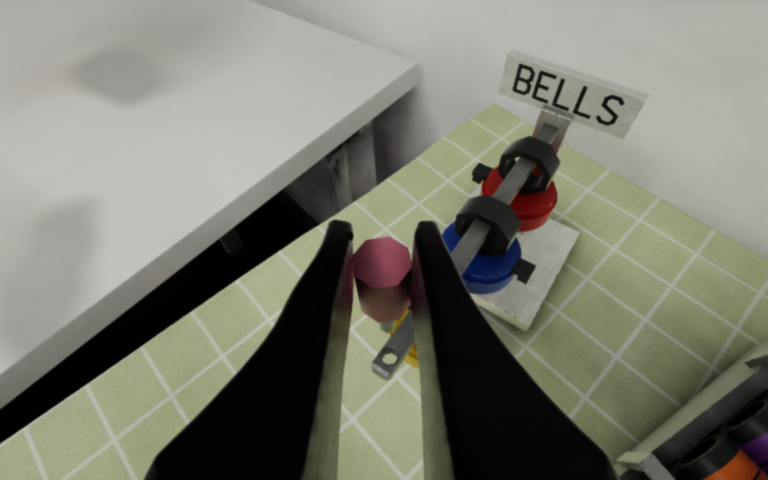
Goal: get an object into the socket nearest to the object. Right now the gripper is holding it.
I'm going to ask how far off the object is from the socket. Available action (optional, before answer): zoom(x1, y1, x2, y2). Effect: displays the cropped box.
zoom(340, 280, 440, 380)
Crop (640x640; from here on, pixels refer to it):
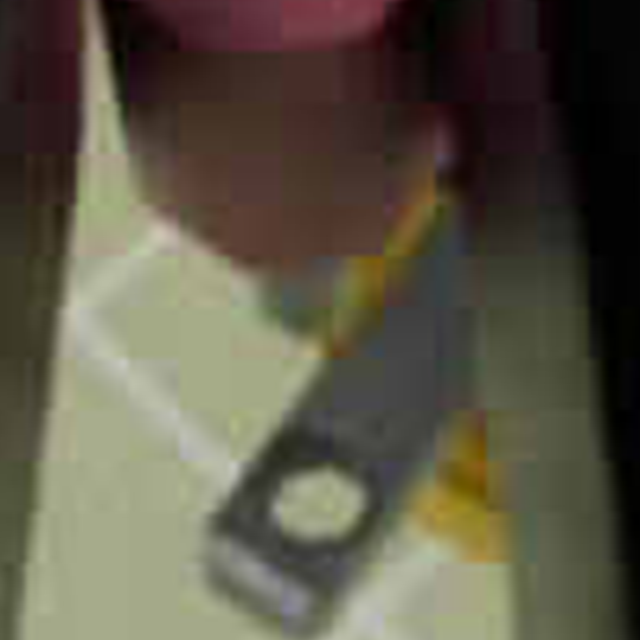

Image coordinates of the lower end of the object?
(306, 323)

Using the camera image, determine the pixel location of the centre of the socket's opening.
(318, 485)

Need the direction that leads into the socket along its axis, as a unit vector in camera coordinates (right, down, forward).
[0.03, 0.57, 0.82]

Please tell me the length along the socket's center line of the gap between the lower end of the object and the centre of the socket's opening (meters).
0.0279 m

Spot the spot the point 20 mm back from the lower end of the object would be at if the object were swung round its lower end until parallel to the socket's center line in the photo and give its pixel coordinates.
(298, 164)

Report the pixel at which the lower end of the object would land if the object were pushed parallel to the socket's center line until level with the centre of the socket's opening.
(314, 494)

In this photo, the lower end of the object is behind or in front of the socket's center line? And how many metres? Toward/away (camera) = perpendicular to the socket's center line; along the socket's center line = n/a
in front, 0.0006 m
